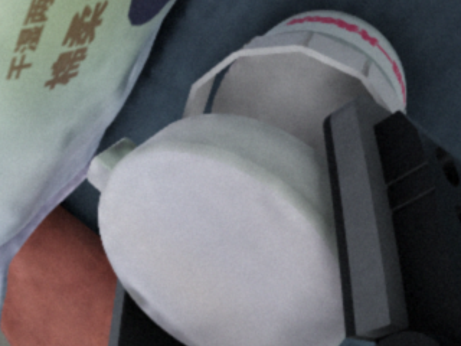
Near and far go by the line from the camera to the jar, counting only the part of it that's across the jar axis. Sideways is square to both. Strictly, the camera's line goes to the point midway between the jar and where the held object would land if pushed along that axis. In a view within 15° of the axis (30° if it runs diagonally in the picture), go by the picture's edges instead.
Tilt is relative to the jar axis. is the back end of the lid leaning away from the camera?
yes

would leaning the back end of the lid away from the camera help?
no

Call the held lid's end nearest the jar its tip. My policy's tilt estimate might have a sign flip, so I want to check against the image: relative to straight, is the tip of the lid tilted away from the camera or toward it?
The tip is tilted toward the camera.

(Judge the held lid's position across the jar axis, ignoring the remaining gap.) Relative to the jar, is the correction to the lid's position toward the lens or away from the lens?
Toward the lens

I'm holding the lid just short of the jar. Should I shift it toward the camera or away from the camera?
I should shift it toward the camera.

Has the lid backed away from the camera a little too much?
Yes

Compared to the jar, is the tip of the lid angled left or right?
Right.
